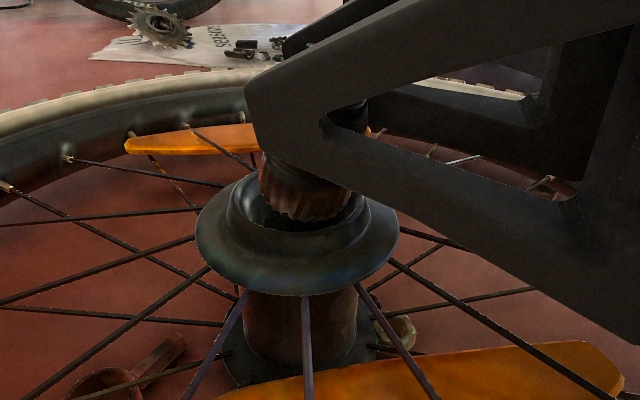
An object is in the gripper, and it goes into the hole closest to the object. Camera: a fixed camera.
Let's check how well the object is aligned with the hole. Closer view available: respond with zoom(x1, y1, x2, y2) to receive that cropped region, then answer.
zoom(140, 90, 410, 360)
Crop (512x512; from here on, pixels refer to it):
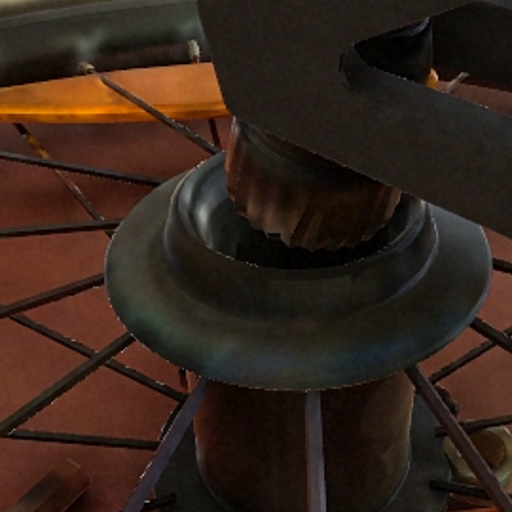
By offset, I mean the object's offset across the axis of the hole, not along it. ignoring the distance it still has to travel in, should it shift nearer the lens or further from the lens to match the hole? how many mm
further from the lens, 7 mm
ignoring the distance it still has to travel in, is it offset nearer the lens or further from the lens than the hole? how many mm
nearer the lens, 7 mm
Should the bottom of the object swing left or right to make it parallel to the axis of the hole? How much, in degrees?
right, 9.8°
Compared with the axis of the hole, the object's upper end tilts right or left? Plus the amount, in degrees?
right, 9.8°
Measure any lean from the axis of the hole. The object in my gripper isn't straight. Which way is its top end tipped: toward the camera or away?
Toward the camera.
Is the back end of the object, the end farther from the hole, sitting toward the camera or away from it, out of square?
Toward the camera
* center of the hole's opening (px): [300, 194]
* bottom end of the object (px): [309, 196]
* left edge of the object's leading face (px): [226, 186]
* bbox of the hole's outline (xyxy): [184, 138, 414, 266]
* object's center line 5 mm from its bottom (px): [315, 169]
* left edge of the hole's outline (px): [184, 195]
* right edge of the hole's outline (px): [414, 193]
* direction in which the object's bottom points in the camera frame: [-0.20, 0.71, 0.68]
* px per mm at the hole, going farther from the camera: 3.7
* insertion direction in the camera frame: [-0.02, 0.83, 0.56]
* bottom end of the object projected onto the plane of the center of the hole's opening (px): [309, 219]
